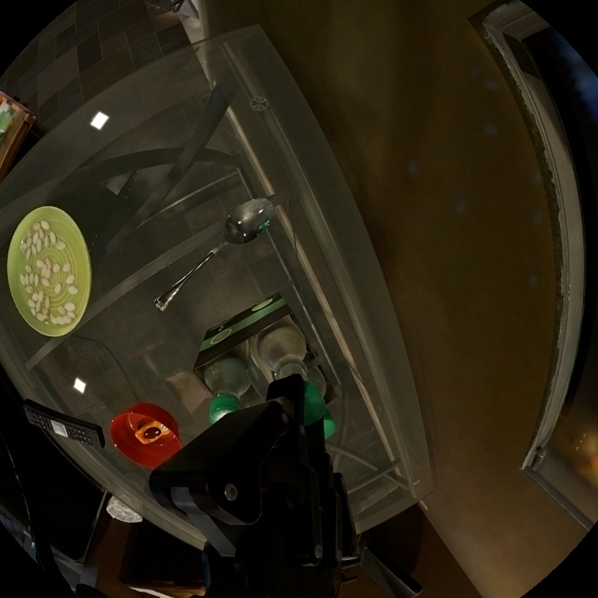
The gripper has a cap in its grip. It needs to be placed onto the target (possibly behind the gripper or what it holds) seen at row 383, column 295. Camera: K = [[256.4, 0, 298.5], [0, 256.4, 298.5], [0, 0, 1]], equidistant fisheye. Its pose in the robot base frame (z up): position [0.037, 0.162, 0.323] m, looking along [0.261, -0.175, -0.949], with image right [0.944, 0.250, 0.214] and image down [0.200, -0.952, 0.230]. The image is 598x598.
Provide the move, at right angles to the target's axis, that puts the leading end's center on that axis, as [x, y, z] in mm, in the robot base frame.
[2.5, -4.1, 0.0]
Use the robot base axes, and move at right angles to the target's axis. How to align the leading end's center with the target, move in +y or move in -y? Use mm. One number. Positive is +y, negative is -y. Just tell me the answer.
-4.1
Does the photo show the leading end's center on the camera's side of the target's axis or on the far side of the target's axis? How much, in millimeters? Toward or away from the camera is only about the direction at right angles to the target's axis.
4.8 mm to the camera's side
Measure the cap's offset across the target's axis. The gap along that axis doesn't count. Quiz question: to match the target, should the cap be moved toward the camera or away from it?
Away from it
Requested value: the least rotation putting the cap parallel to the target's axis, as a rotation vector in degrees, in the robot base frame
[-4, -1, 0]
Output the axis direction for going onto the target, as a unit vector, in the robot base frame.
[0.00, 0.00, -1.00]
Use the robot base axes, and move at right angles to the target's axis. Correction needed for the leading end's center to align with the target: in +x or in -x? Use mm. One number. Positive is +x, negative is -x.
2.5
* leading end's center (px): (300, 395)
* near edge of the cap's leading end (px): (294, 381)
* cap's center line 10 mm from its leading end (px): (303, 405)
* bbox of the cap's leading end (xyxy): [280, 379, 319, 409]
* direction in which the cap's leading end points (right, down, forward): [-0.22, -0.30, 0.93]
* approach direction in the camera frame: [-0.21, -0.23, 0.95]
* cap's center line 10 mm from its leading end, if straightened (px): (303, 404)
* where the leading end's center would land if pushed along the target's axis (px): (293, 378)
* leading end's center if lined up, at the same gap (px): (302, 400)
